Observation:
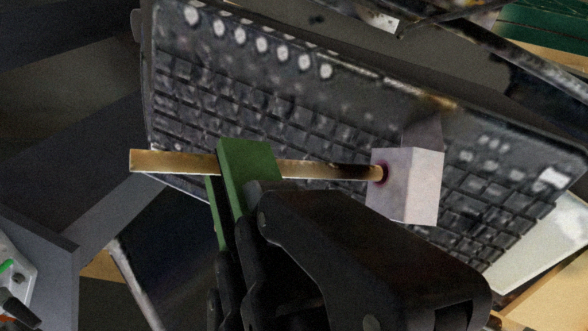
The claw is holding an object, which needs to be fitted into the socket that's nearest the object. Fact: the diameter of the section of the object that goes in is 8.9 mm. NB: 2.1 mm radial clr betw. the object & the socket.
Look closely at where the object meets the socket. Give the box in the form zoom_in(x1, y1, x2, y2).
zoom_in(320, 130, 420, 230)
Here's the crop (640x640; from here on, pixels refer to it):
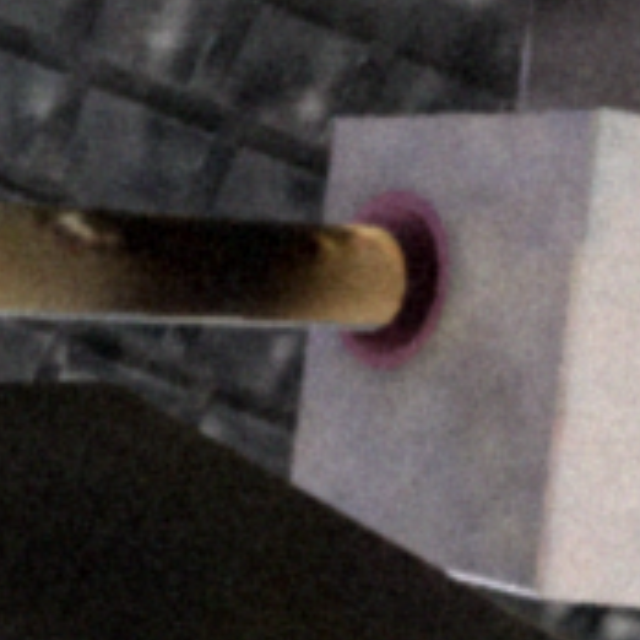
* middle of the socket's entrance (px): (388, 279)
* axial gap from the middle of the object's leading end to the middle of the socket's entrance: 4.1 mm
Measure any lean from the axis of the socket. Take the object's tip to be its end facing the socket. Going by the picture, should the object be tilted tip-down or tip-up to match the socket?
tip-down
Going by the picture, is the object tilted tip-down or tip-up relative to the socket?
tip-up
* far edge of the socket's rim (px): (341, 271)
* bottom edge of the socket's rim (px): (376, 354)
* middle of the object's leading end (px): (371, 278)
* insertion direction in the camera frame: [0.90, 0.14, 0.41]
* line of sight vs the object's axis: 48 deg
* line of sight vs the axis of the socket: 52 deg
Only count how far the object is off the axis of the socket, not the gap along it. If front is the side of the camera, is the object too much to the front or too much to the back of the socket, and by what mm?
Too much to the front, 2.9 mm.
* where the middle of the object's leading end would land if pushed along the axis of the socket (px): (409, 284)
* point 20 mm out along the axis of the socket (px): (198, 249)
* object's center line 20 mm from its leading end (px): (184, 269)
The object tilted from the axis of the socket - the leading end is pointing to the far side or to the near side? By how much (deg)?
5 deg to the far side
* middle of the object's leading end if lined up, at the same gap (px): (351, 273)
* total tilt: 6 deg
